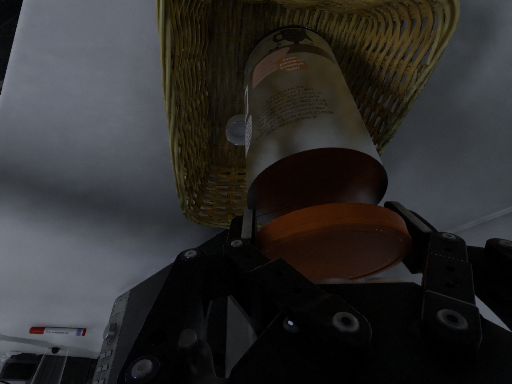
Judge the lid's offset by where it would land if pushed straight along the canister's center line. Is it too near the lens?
No
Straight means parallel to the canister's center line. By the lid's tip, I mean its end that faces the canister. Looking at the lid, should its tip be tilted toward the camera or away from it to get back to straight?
away
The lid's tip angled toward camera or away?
toward
